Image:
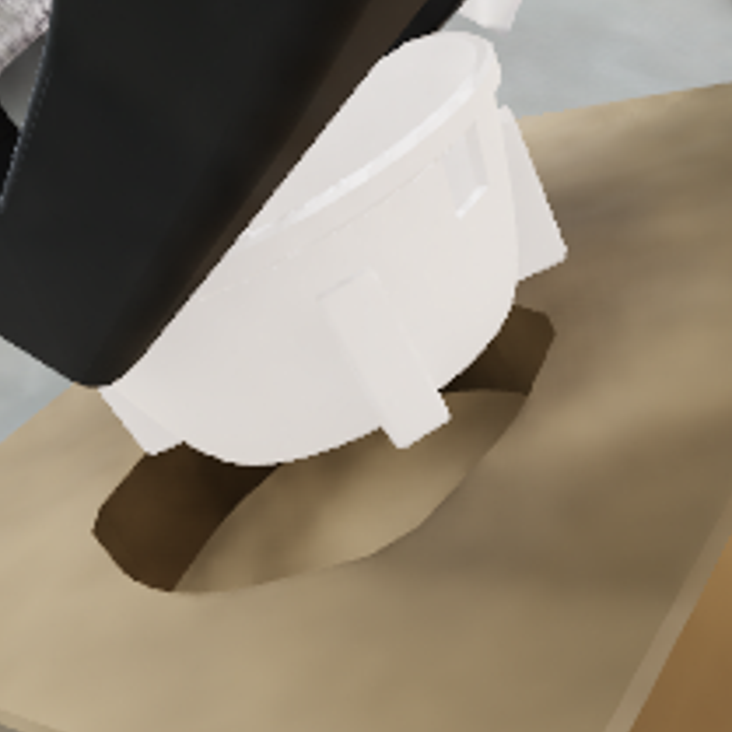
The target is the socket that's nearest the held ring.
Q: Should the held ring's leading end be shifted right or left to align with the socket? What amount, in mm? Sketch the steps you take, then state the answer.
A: Leading end at (356, 348), socket at (322, 422)
Gap along the axis ≈ 3.3 mm
Pushed straight in, it lands at (373, 383)
Its miss has a component of 63.7 px right
Scale that way ≈ 12.93 px/mm
Offset = 63.7 / 12.93 = 4.9 mm
=> left, 4.9 mm
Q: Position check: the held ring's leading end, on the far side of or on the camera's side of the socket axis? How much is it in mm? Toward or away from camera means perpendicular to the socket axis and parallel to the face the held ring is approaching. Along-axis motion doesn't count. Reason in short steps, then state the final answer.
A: Leading end at (356, 348), socket at (322, 422)
Gap along the axis ≈ 3.3 mm
Pushed straight in, it lands at (373, 383)
Its miss has a component of 10.6 px away from the camera
Scale that way ≈ 5.64 px/mm
Offset = 10.6 / 5.64 = 1.9 mm
=> far side, 1.9 mm
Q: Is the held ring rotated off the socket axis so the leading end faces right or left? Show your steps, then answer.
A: Leading end at (356, 348)
10 mm back along its center line: (296, 241)
If it were straight, that would be at (301, 239)
The difference has a component of 5.2 px left
At about 13.43 px/mm, that's 5.2 / 13.43 = 0.4 mm
Its rear end leans asin(0.4 / 10) = 2° that way, so its leading end points right
=> right
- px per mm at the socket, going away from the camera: 5.8
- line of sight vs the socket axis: 64°
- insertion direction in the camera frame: [0.38, 0.85, 0.37]
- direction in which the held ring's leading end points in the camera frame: [0.42, 0.83, 0.37]
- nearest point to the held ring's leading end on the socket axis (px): (303, 387)
